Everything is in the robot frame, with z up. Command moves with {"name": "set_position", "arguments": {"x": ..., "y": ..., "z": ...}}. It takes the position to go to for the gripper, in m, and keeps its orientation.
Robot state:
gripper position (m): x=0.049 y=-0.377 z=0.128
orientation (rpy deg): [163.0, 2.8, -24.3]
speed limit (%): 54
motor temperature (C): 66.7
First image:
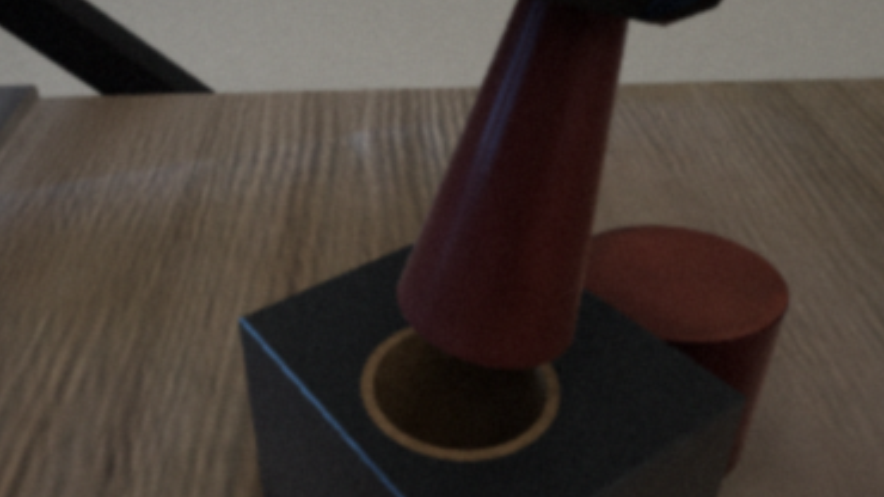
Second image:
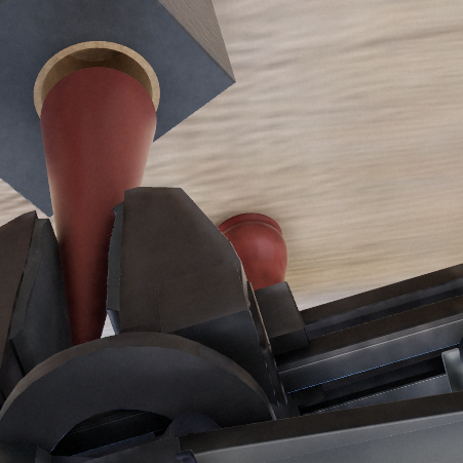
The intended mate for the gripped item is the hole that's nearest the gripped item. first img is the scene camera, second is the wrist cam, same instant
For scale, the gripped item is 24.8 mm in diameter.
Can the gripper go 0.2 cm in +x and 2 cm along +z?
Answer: {"name": "set_position", "arguments": {"x": 0.051, "y": -0.377, "z": 0.148}}
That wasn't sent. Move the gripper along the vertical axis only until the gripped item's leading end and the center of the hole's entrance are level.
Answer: {"name": "set_position", "arguments": {"x": 0.049, "y": -0.377, "z": 0.114}}
